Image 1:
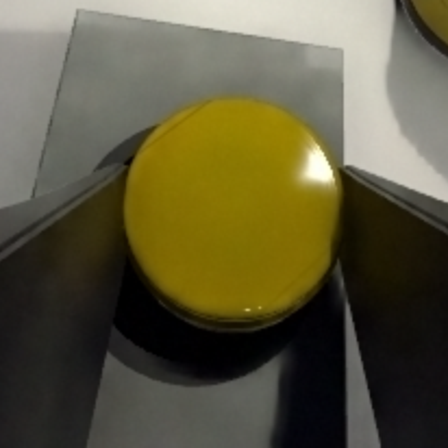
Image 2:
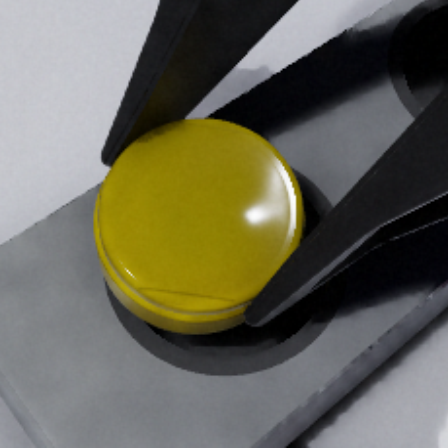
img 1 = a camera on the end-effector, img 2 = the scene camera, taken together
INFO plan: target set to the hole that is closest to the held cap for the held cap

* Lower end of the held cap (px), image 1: (232, 220)
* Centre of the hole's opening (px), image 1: (198, 239)
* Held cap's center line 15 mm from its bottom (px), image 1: (234, 196)
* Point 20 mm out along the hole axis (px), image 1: (211, 216)
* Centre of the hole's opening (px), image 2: (228, 255)
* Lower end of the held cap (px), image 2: (197, 235)
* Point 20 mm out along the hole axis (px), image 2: (233, 208)
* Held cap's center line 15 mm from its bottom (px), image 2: (203, 209)
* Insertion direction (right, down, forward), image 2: [-0.15, 0.60, 0.79]
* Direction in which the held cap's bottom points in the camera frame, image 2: [-0.22, 0.49, 0.85]
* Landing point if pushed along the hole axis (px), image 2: (197, 244)
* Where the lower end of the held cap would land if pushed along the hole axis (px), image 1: (228, 224)
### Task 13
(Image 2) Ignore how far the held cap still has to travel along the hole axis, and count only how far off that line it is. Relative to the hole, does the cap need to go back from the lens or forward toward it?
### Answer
Forward toward the lens, 2.1 mm.
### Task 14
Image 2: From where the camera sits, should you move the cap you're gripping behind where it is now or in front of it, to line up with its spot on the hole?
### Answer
In front
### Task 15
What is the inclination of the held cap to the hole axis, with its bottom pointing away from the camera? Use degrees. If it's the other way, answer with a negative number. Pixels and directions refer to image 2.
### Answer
7
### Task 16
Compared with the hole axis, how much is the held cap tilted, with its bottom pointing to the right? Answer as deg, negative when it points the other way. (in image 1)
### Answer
8
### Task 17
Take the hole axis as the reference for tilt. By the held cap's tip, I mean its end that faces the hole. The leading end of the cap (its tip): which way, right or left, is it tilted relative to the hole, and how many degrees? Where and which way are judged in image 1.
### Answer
Right, 8°
